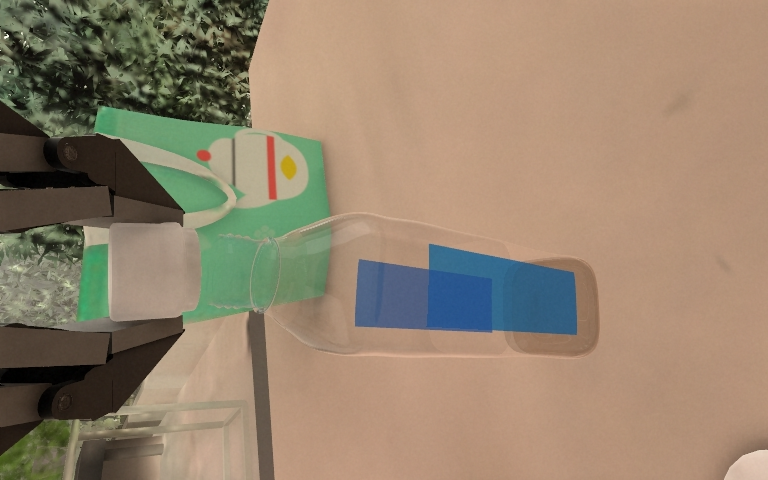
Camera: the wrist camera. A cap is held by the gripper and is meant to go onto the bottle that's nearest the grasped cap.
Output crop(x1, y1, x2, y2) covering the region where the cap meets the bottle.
crop(110, 200, 280, 370)
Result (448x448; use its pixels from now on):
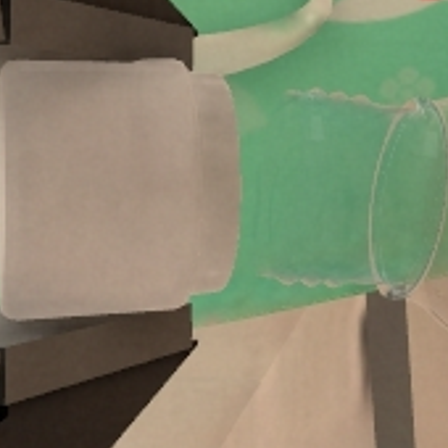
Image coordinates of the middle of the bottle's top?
[290, 184]
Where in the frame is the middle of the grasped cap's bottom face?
[218, 181]
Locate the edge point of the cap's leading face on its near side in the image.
[241, 184]
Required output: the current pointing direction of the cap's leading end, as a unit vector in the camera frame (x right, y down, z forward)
[0.82, 0.00, 0.57]
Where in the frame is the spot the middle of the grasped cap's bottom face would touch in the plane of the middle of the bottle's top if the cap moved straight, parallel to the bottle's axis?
[284, 189]
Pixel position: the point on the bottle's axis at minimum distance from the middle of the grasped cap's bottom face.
[222, 176]
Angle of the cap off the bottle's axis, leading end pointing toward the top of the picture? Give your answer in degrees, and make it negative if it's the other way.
9
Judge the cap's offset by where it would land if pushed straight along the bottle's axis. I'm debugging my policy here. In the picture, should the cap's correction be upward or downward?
Upward
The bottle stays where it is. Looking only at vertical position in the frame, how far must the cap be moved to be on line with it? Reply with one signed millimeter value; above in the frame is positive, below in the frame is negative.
+0.8 mm
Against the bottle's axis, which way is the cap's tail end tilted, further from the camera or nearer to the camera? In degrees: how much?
0°
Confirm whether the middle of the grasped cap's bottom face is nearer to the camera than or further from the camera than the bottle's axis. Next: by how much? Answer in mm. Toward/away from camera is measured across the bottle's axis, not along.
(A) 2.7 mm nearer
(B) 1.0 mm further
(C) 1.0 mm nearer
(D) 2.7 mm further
D
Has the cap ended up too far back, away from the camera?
Yes
